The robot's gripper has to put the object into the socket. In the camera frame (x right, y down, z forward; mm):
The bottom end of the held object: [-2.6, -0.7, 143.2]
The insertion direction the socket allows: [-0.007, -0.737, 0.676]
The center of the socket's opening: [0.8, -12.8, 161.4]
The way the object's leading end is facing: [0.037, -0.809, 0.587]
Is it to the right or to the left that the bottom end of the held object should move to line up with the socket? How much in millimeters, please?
4 mm right

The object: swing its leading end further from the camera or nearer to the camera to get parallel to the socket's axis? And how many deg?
6.6° further

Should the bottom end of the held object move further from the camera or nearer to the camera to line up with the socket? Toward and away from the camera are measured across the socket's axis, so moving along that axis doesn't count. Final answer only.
Further
